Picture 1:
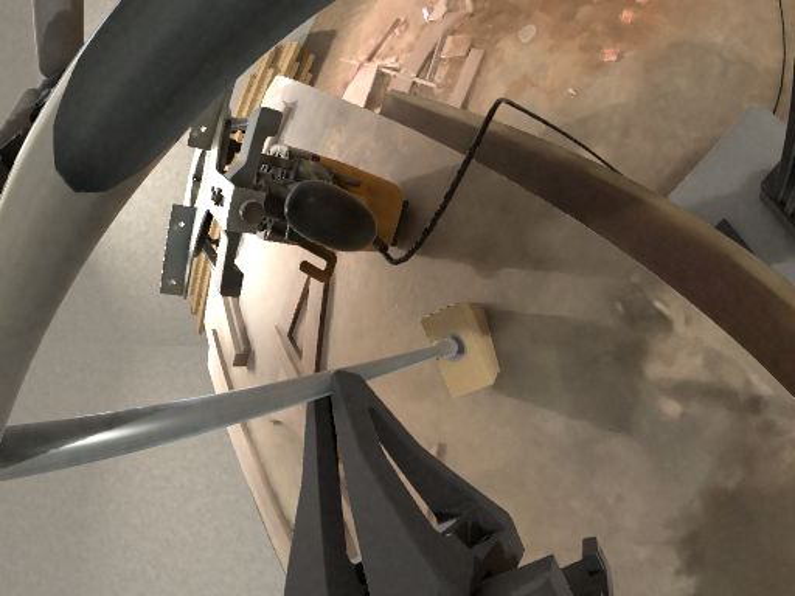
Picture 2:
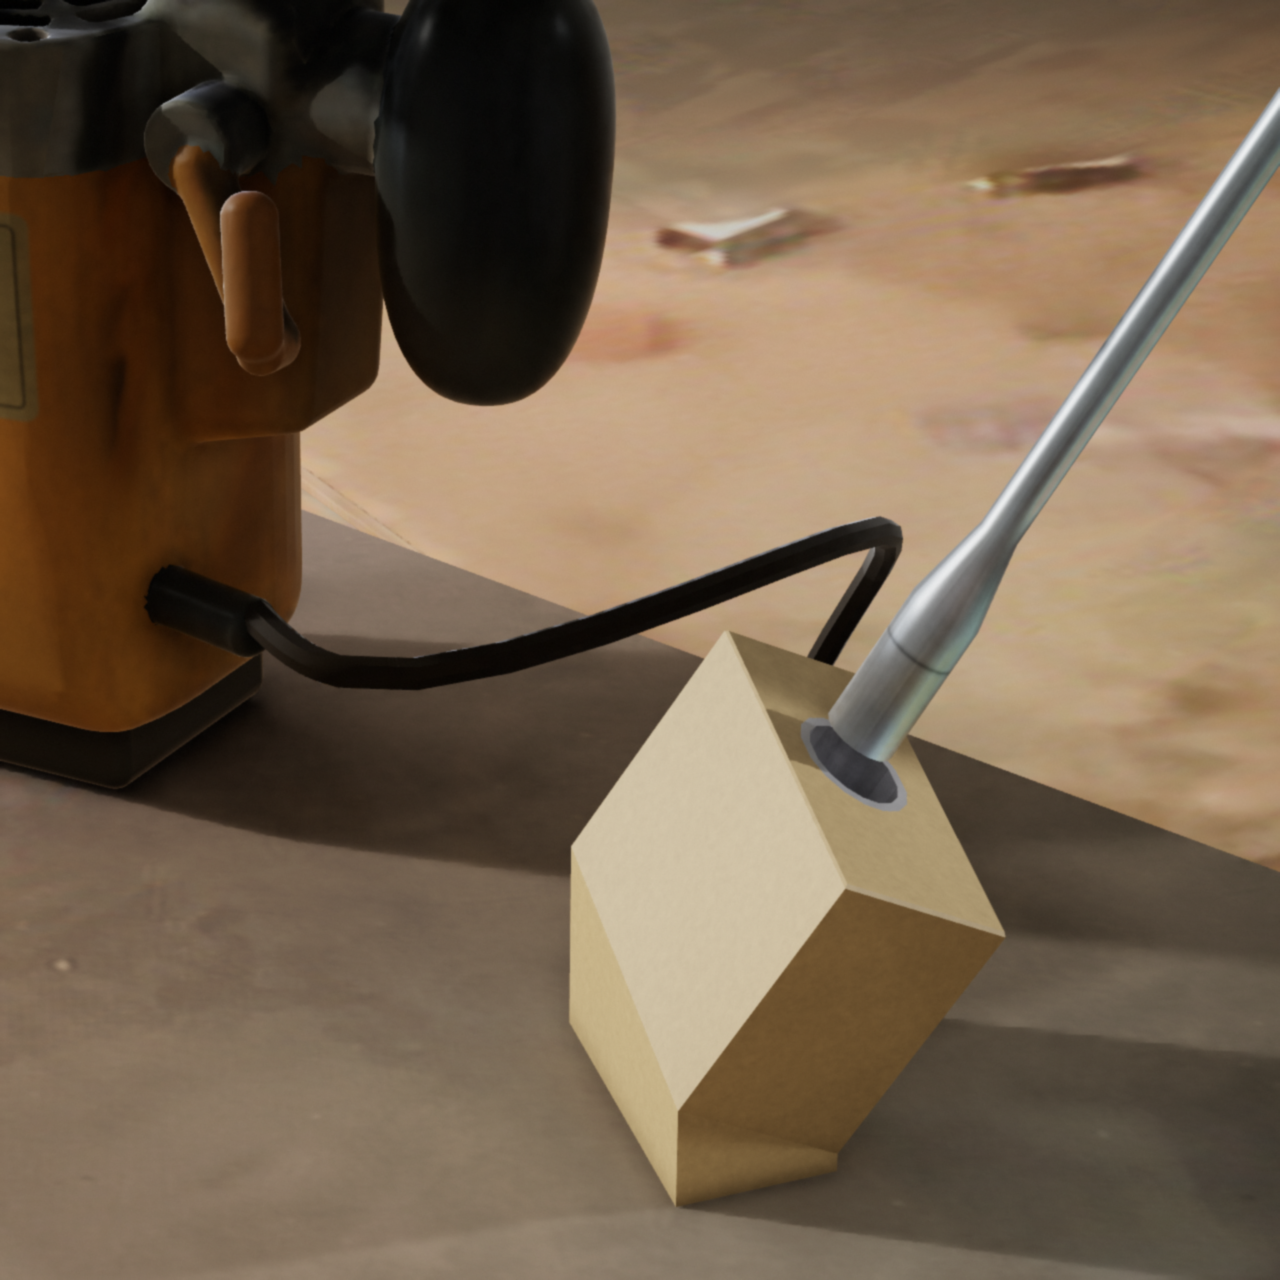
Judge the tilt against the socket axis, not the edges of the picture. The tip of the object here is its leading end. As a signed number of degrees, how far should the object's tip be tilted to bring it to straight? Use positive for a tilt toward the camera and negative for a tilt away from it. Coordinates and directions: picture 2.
-3°
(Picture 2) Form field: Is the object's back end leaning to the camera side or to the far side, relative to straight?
The back end leans 3° to the far side.
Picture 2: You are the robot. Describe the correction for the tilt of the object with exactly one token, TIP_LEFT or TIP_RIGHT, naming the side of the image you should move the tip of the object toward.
TIP_LEFT
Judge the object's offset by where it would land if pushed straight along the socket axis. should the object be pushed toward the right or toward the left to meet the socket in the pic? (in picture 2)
toward the right
